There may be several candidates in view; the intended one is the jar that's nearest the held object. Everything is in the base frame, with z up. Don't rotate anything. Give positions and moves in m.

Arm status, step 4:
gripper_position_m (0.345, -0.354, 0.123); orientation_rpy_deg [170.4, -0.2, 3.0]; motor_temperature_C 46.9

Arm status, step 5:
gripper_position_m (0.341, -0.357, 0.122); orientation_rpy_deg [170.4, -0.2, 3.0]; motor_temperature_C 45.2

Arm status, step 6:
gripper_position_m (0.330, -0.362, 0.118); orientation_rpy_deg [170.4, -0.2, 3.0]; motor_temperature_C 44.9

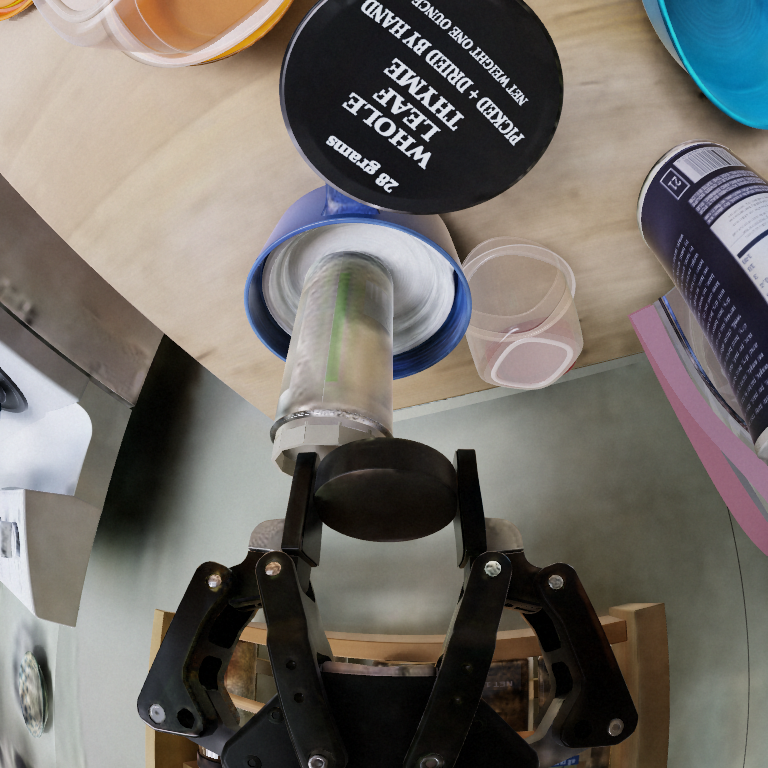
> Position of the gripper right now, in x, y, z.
(0.330, -0.362, 0.118)

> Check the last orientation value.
[170.4, -0.2, 3.0]

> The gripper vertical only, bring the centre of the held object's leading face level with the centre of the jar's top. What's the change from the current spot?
(0.000, 0.000, -0.006)

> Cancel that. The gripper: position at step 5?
(0.341, -0.357, 0.122)
